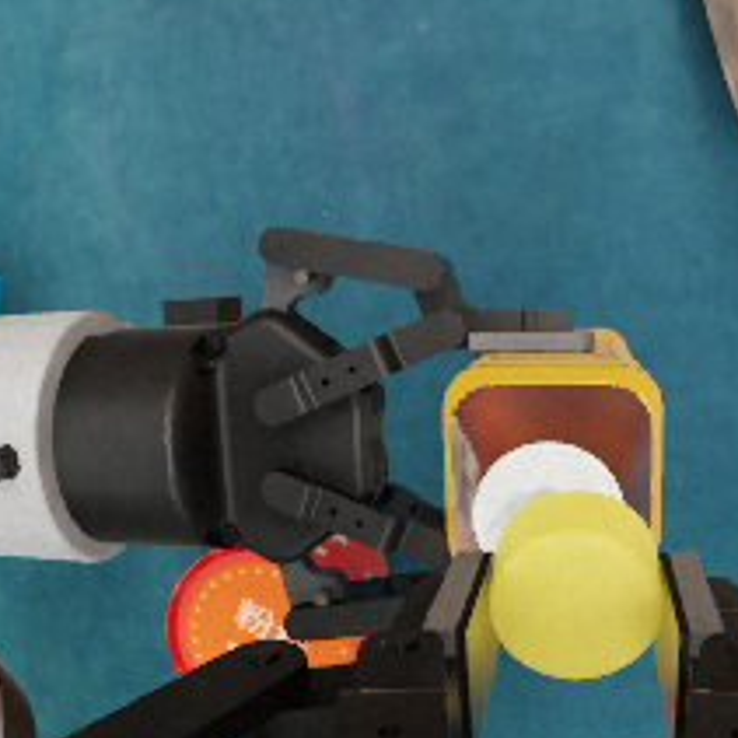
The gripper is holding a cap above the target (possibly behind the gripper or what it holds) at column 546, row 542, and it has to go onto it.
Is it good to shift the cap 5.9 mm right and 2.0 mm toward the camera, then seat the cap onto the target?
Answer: No. That move goes the wrong way. Swing the cap's tail end 9° toward the camera, pivoting on its leading end. Shift the cap 5.9 mm left and 2.0 mm toward the camera. Then guide it straight on.
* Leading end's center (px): [576, 563]
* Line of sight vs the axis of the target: 18°
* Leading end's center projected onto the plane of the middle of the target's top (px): [576, 553]
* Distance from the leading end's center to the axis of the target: 6.2 mm
